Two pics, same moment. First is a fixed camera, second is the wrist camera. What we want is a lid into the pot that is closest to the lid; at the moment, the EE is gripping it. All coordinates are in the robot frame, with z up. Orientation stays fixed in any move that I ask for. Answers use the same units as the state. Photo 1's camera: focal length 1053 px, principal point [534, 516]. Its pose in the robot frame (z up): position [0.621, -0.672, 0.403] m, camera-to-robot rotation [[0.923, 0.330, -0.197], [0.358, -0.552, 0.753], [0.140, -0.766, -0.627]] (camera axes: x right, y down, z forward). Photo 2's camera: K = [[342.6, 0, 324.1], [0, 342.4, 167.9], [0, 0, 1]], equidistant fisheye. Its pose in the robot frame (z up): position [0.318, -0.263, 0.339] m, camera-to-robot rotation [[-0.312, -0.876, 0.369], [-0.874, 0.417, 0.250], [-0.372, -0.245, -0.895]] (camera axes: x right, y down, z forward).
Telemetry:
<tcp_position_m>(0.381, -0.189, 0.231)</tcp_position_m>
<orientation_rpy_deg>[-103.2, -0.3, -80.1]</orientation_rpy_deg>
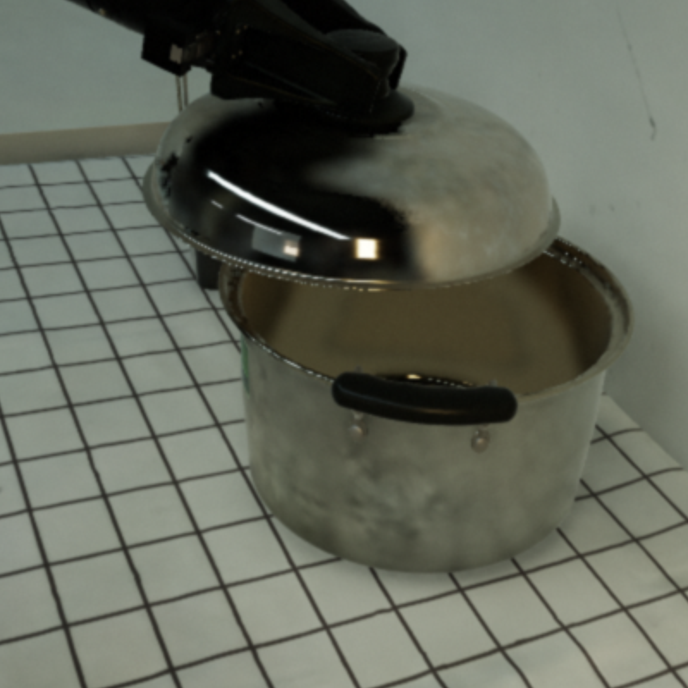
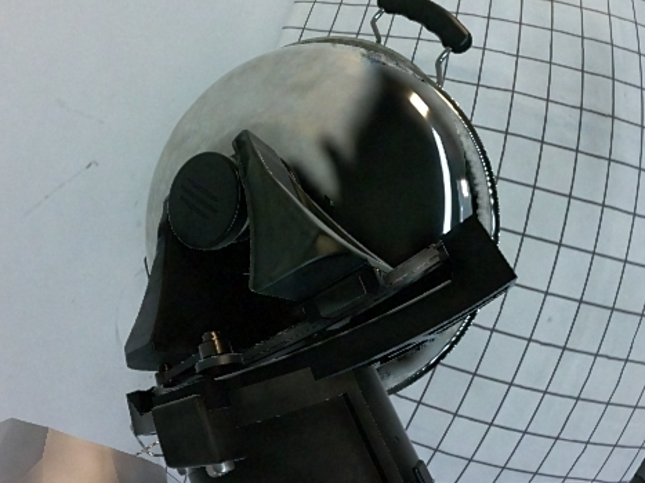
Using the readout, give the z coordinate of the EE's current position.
0.231
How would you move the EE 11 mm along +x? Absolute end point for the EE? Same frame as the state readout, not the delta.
(0.392, -0.189, 0.231)
